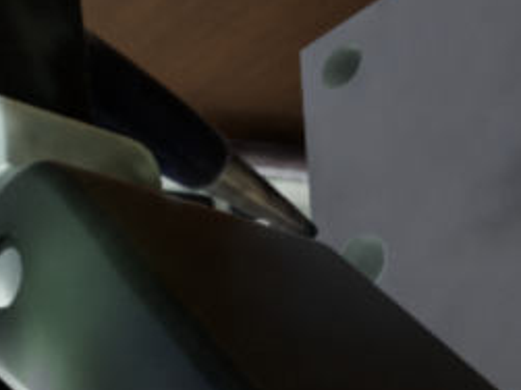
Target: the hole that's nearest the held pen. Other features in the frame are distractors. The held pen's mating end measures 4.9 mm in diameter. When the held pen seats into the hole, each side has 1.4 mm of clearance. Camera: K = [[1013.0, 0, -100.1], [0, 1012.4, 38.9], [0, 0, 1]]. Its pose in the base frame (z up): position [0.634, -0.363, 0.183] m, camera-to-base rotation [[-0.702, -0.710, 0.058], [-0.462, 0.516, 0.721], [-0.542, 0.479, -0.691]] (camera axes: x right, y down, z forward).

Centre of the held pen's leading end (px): (314, 235)
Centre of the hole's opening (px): (360, 263)
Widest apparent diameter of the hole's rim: 58 px
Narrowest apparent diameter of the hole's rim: 42 px
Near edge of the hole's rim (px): (380, 273)
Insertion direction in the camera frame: [0.87, 0.44, 0.24]
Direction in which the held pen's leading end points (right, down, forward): [0.83, 0.54, 0.15]
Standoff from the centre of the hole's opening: 10 mm
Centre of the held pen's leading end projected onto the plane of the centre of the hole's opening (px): (371, 264)

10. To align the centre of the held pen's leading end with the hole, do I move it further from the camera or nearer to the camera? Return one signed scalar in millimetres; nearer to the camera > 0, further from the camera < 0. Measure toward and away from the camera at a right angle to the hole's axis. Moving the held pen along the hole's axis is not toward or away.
-2

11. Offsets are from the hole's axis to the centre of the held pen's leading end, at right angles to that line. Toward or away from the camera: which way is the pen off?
Toward the camera

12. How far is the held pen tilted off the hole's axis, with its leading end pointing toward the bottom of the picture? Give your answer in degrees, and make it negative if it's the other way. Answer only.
+6

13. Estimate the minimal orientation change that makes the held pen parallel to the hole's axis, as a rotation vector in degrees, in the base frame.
[0, -8, 0]

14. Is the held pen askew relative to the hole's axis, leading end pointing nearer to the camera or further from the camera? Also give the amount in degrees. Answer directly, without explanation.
Nearer, 5°

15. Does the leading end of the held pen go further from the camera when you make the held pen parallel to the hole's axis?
Yes

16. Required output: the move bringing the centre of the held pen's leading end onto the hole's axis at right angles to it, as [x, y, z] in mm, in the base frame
[0.3, 1.7, -0.7]
